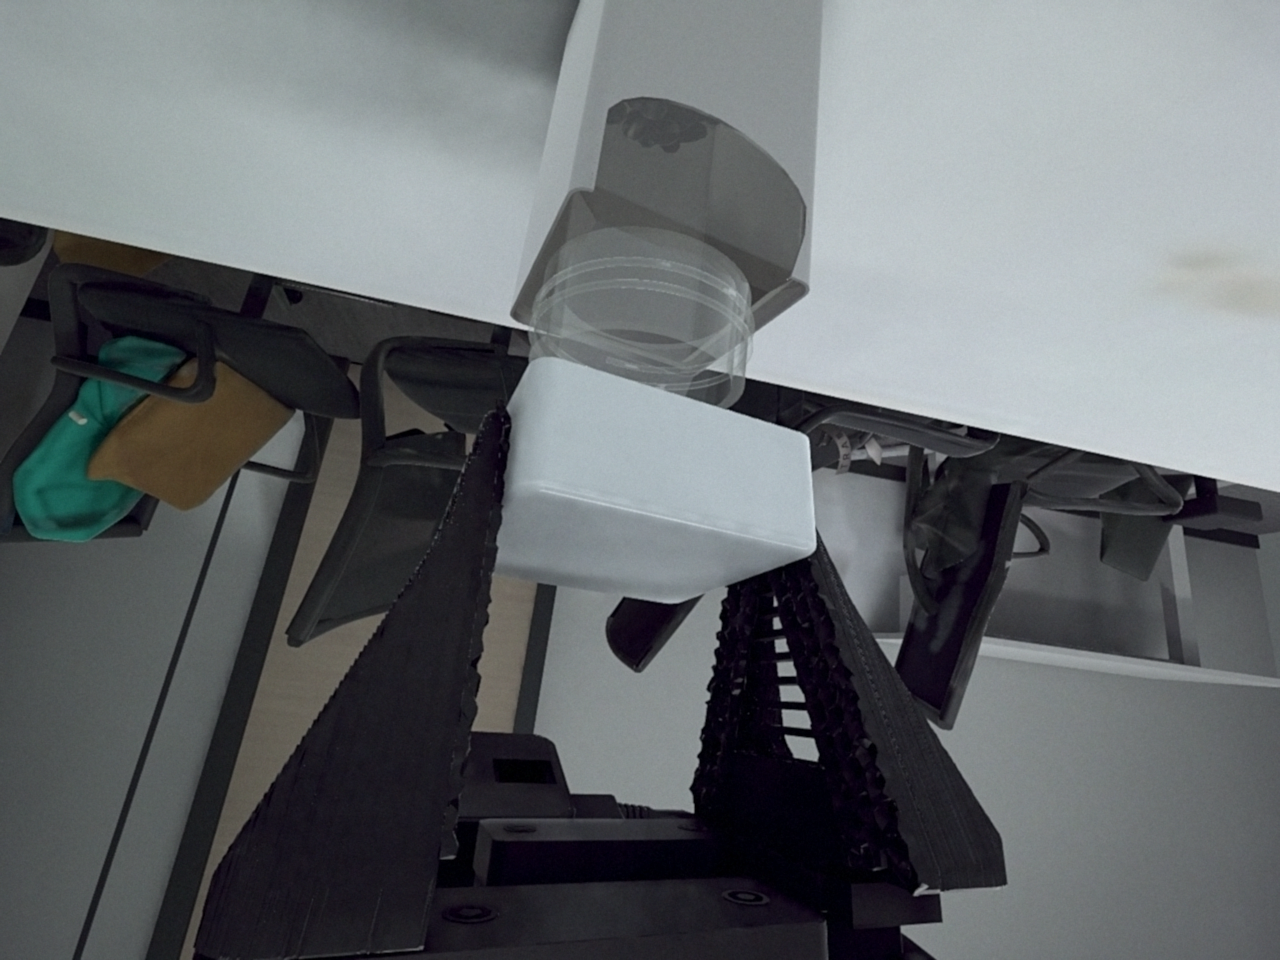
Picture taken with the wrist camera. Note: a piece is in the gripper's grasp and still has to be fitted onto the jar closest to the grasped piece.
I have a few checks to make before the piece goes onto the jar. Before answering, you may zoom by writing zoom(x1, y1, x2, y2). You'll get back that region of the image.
zoom(450, 140, 960, 650)
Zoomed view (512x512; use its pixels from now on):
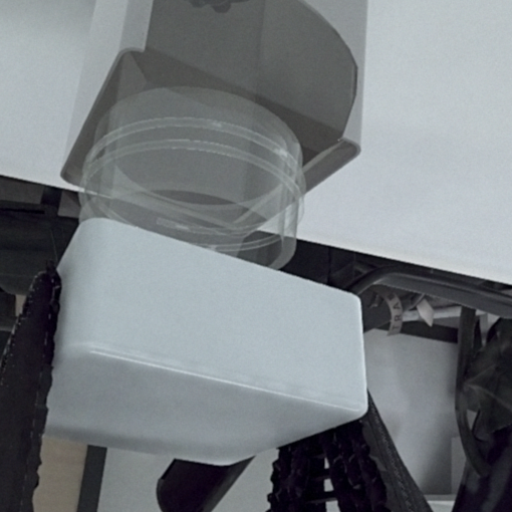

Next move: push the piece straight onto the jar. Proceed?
Not yet. Swing the piece's tail end 3.3 degrees left and 8.2 degrees away from the camera, pivoting on its leading end. Move the piece 3.3 mm away from the camera. Then slide it straight on.

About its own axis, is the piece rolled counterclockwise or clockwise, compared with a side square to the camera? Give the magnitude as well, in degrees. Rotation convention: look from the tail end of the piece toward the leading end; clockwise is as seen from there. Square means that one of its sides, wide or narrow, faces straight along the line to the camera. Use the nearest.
clockwise, 22.2 degrees

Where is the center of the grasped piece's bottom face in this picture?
(176, 319)

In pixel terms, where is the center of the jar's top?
(186, 240)

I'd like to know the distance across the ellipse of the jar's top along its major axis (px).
216 px

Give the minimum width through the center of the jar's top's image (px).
96 px

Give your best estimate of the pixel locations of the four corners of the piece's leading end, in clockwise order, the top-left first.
(86, 210), (369, 298), (229, 383), (20, 337)

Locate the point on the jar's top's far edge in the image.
(181, 280)

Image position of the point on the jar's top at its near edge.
(194, 184)

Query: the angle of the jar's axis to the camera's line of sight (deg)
64.5 degrees

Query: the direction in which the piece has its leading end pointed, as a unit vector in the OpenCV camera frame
[0.05, -0.91, 0.41]

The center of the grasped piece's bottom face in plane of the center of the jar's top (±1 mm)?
no

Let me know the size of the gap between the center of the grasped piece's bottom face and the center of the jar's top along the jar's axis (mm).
21.3 mm

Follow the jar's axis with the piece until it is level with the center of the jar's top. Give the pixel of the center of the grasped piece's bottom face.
(188, 234)
